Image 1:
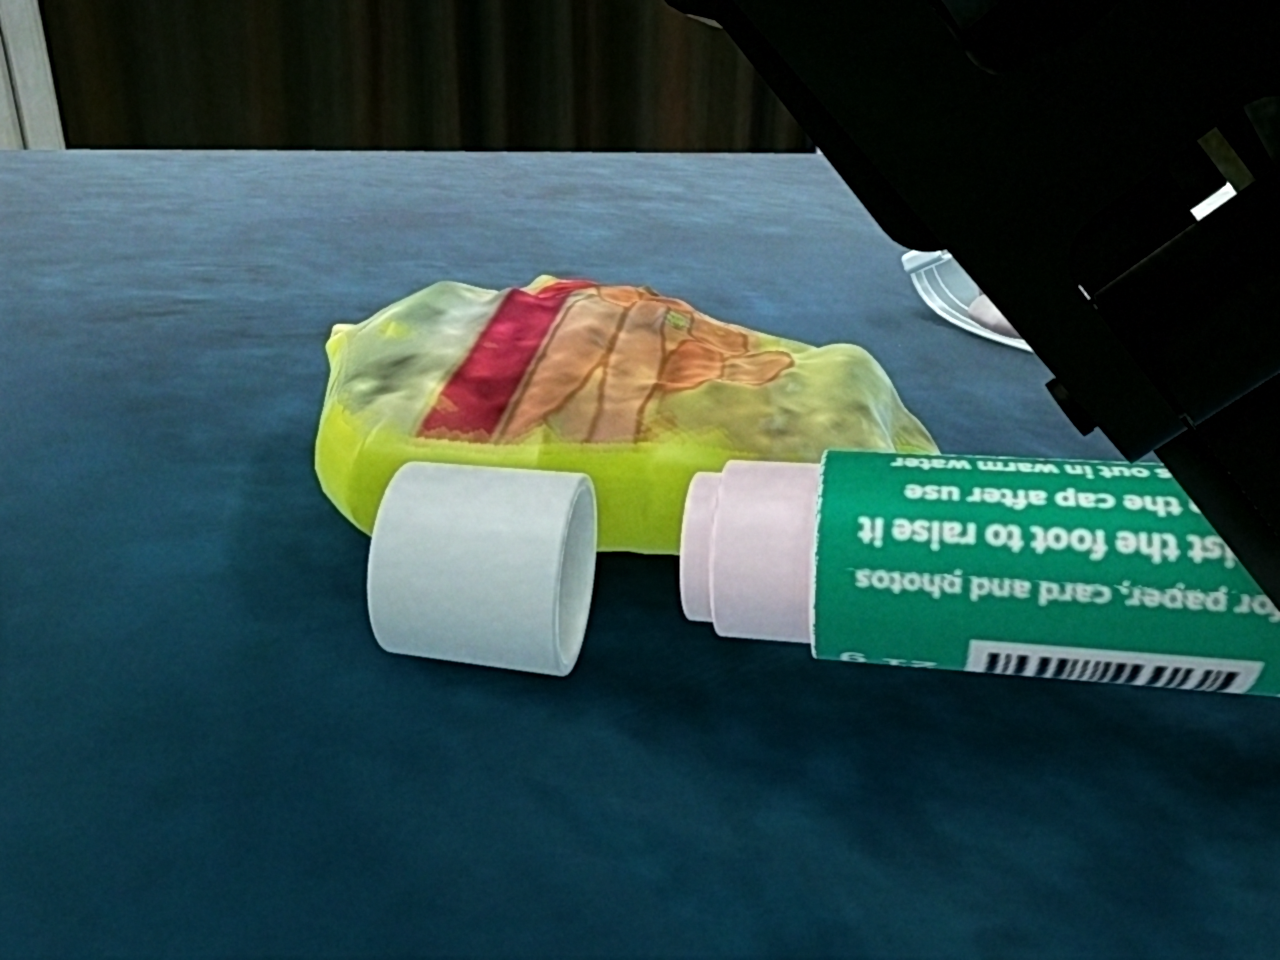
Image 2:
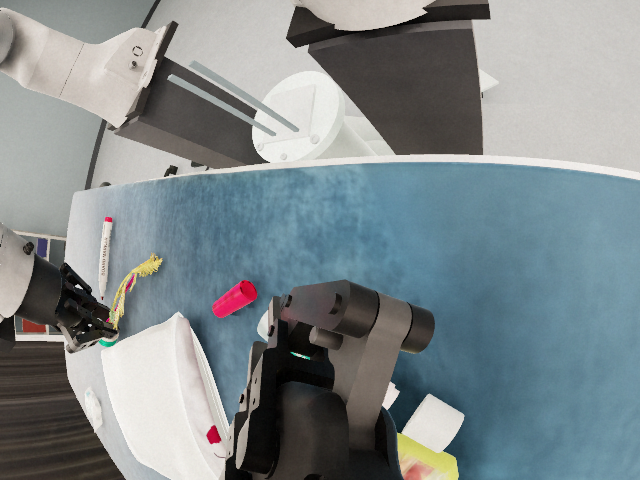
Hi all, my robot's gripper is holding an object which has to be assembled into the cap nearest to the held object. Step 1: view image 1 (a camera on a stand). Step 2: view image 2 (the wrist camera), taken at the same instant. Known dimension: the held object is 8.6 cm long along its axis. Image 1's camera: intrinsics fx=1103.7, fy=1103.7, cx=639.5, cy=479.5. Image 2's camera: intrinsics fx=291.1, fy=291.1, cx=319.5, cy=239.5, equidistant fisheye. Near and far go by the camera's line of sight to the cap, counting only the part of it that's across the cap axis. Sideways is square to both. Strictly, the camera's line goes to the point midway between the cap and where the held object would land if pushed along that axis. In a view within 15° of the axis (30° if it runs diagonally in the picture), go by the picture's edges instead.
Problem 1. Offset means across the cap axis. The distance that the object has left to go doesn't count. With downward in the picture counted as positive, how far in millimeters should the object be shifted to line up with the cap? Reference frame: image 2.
-4 mm

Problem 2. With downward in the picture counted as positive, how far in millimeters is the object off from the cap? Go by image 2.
+4 mm

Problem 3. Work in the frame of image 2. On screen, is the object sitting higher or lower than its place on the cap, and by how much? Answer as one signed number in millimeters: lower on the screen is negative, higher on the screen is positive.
-4 mm

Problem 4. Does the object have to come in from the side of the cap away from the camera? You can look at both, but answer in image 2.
No

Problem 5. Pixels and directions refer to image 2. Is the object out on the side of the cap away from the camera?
No

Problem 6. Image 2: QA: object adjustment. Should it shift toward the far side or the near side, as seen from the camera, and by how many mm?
Far side, 3 mm

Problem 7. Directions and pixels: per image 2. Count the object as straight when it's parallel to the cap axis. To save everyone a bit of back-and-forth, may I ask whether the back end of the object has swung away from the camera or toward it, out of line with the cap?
Toward

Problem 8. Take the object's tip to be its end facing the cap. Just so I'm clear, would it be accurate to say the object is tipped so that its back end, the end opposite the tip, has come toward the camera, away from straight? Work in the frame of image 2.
Yes
